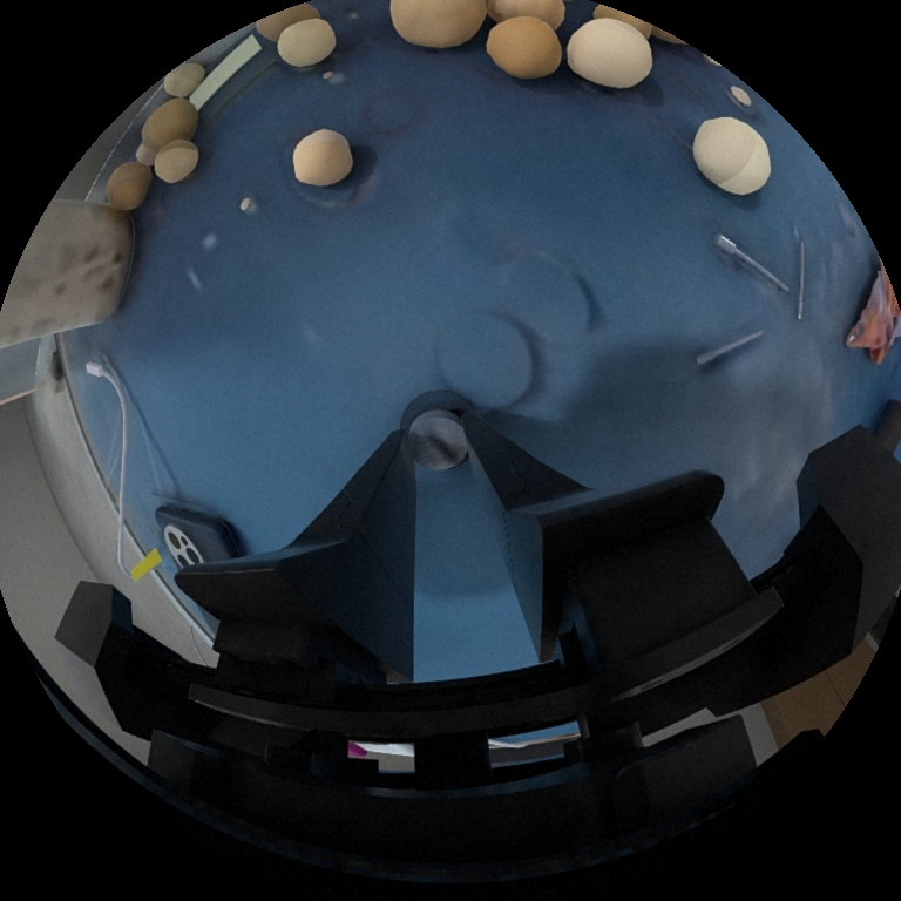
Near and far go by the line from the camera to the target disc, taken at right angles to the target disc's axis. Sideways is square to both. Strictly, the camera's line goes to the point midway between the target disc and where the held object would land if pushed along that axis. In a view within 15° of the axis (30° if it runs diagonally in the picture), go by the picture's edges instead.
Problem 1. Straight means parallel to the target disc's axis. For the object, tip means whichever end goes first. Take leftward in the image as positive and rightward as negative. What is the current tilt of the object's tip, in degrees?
15.5°
